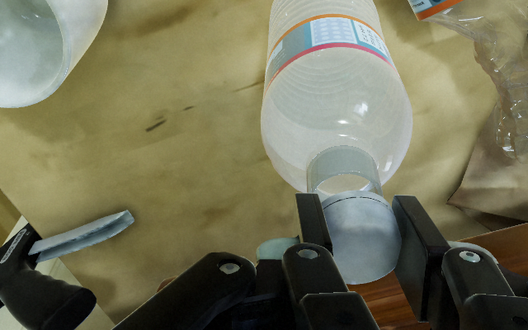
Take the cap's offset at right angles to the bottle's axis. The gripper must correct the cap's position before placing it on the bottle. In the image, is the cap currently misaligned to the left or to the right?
To the right
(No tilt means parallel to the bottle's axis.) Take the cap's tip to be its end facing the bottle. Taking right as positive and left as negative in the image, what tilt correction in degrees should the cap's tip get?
4°
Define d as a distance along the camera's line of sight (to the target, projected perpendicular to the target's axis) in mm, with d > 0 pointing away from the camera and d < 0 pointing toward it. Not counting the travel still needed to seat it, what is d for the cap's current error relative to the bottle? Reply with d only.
-4.3
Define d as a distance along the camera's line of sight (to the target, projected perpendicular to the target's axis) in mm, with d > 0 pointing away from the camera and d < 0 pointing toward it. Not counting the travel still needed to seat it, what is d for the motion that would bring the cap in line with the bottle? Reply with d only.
4.3
